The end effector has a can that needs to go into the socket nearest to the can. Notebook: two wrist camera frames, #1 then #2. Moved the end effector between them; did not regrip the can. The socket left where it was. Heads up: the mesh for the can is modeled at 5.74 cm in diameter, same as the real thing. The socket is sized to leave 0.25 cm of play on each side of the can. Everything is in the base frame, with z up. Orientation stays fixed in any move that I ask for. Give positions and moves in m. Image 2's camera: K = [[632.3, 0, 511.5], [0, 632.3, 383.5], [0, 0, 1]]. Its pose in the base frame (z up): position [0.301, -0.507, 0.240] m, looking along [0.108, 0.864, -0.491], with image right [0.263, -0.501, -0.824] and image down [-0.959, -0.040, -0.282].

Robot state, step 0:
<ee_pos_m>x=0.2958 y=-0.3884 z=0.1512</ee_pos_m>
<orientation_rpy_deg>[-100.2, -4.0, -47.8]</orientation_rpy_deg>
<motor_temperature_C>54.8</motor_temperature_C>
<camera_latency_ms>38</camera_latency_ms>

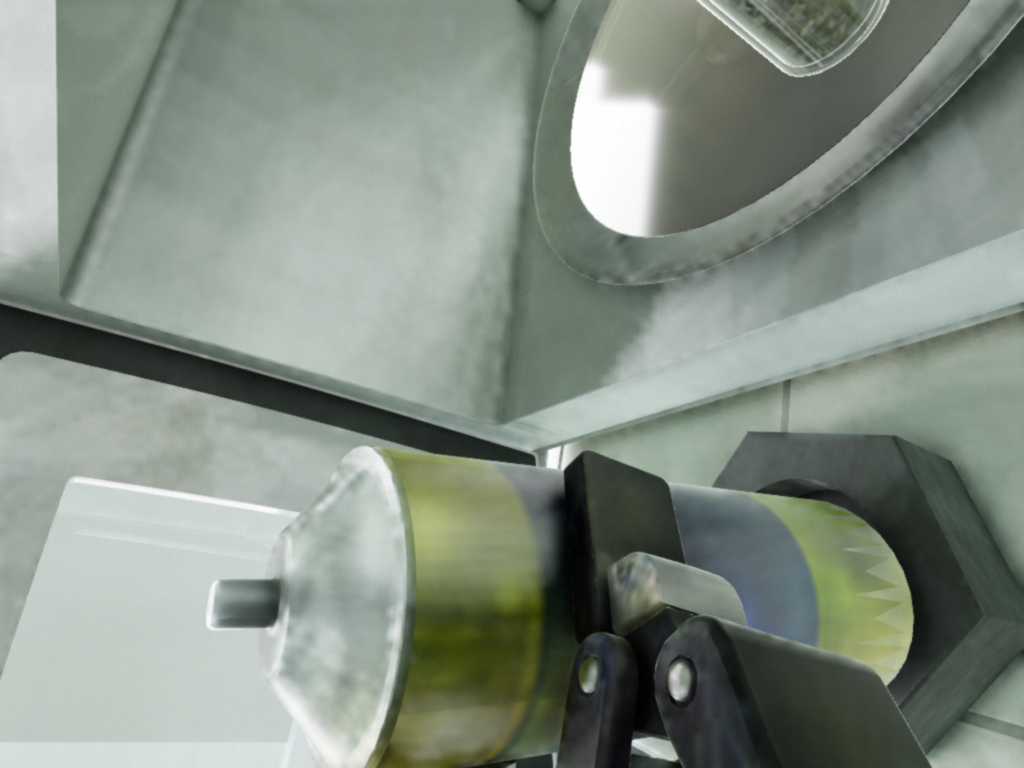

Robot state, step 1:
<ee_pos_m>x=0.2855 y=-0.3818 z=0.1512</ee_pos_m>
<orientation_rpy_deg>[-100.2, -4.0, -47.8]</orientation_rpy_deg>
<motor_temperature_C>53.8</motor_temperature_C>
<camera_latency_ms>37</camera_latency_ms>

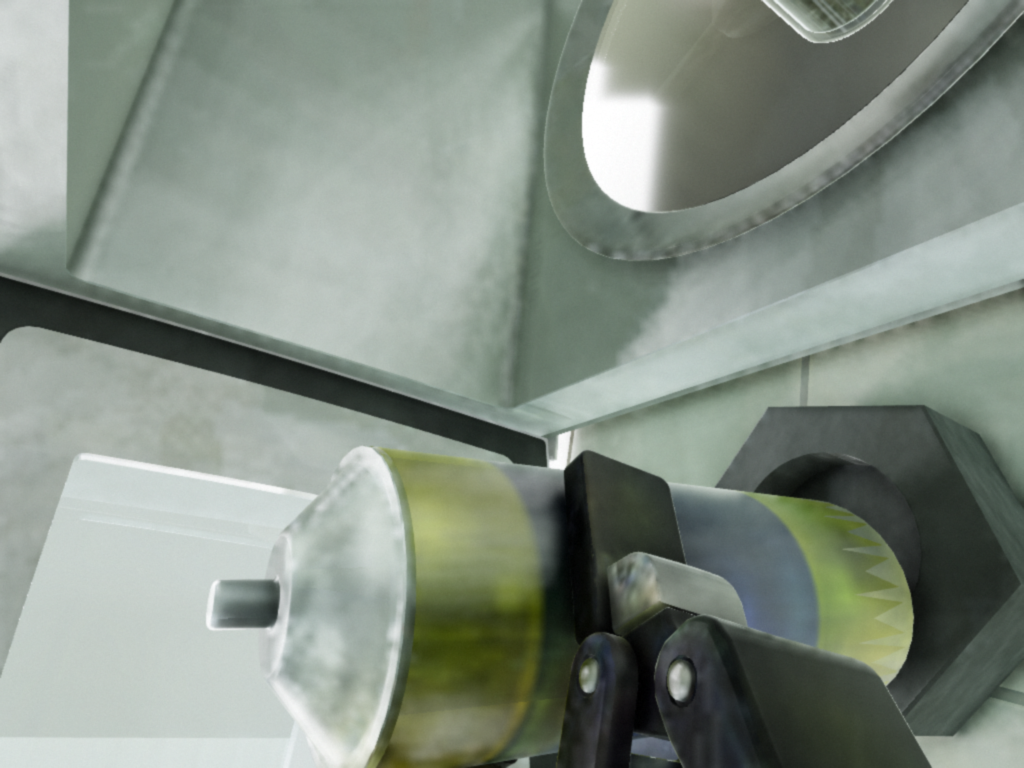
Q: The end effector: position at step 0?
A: x=0.2958 y=-0.3884 z=0.1512

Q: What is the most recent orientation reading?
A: [-100.2, -4.0, -47.8]

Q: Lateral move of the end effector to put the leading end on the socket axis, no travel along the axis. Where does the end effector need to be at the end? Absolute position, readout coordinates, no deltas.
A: x=0.3005 y=-0.3706 z=0.1512
